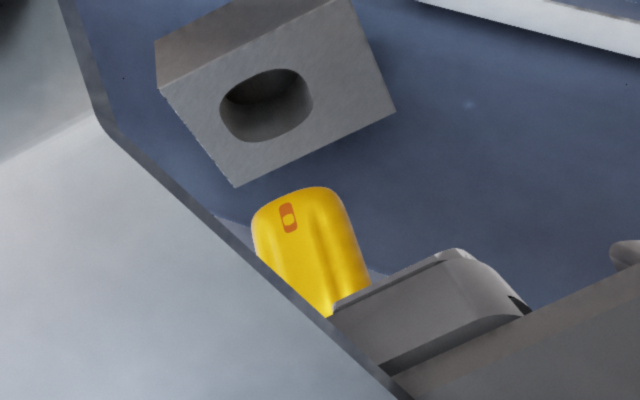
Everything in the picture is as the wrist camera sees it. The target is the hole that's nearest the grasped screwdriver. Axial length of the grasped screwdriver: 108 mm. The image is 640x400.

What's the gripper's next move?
Tilt the grasped screwdriver's rear end 13 deg toward the viewer, pivoting on its leading end. Move the grasped screwdriver 14.0 mm toward the viewer. Then slide it straight in.

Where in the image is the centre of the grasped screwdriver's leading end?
(295, 208)

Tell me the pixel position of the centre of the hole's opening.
(267, 107)

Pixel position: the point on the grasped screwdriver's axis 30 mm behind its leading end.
(322, 301)

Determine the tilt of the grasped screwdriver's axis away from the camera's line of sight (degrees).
59 deg

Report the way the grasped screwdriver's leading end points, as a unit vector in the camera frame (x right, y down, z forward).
[-0.26, -0.81, 0.52]

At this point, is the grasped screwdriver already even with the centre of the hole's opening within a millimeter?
no

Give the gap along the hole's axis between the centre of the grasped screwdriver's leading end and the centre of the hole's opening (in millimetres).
31.3 mm

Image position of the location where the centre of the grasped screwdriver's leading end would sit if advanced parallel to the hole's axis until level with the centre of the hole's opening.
(277, 141)
